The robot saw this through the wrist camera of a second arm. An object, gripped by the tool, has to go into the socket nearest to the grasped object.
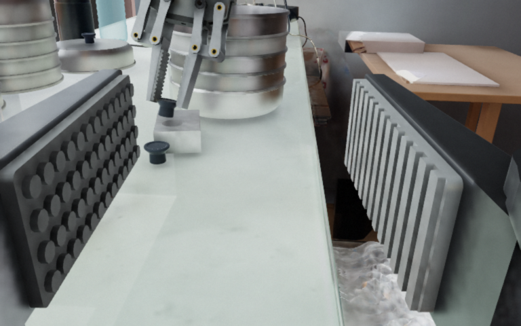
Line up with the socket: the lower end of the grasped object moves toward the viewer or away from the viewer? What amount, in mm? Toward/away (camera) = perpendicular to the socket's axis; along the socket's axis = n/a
Hard to tell from this view: probably between 14.0 mm toward and 0.0 mm. A closer look or another angle would help.

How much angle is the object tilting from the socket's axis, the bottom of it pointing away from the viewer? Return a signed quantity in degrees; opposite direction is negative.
-8
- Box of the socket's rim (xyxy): [161, 119, 182, 126]
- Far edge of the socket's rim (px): [172, 119]
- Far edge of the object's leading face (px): [165, 114]
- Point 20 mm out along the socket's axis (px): [171, 104]
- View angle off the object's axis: 80°
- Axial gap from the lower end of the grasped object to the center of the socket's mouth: 5.4 mm
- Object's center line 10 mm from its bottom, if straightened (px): [165, 106]
